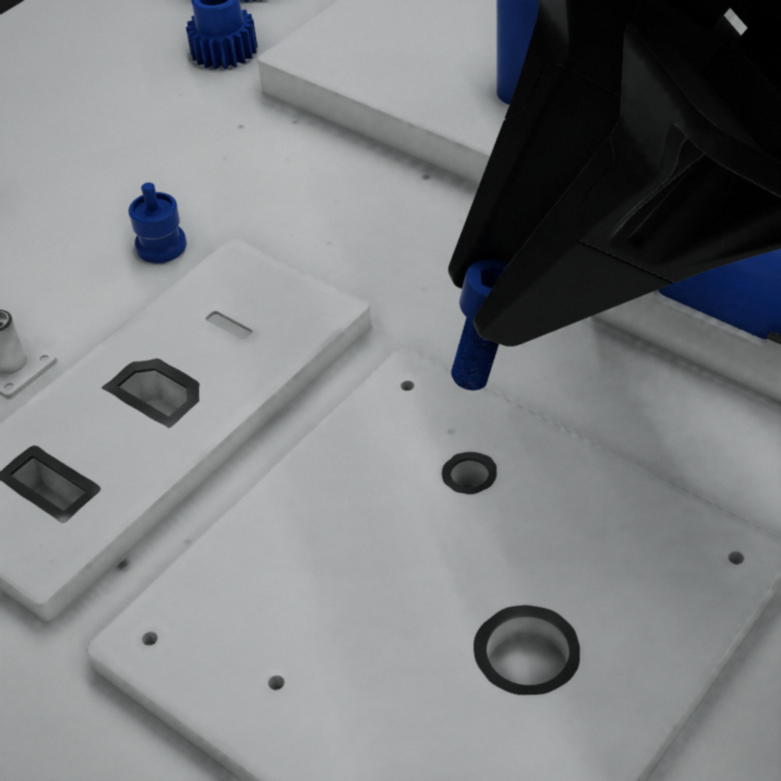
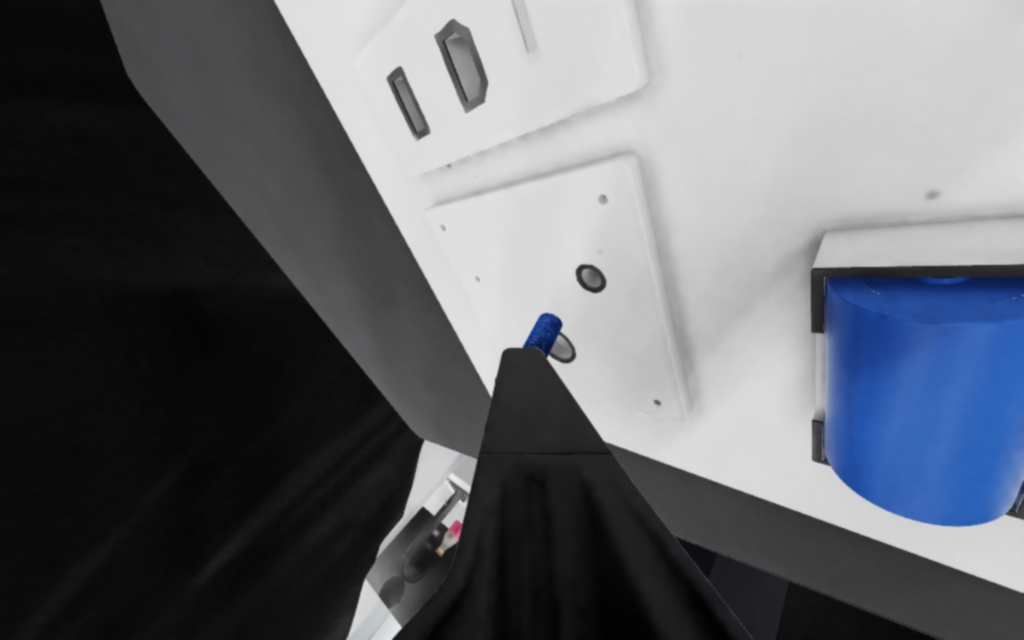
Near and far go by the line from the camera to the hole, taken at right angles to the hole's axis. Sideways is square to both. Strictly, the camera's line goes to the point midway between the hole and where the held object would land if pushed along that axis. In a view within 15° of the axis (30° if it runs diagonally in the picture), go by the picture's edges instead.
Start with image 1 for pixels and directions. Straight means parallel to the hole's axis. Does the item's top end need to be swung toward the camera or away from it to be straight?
The top end needs to be swung toward the camera.
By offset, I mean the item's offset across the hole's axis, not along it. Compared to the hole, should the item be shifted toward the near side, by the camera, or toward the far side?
Toward the near side, 2.7 mm.
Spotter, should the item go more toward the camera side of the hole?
Yes
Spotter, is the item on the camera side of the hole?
No
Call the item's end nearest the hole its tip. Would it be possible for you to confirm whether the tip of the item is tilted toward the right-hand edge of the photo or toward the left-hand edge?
It is tilted toward the left-hand edge.
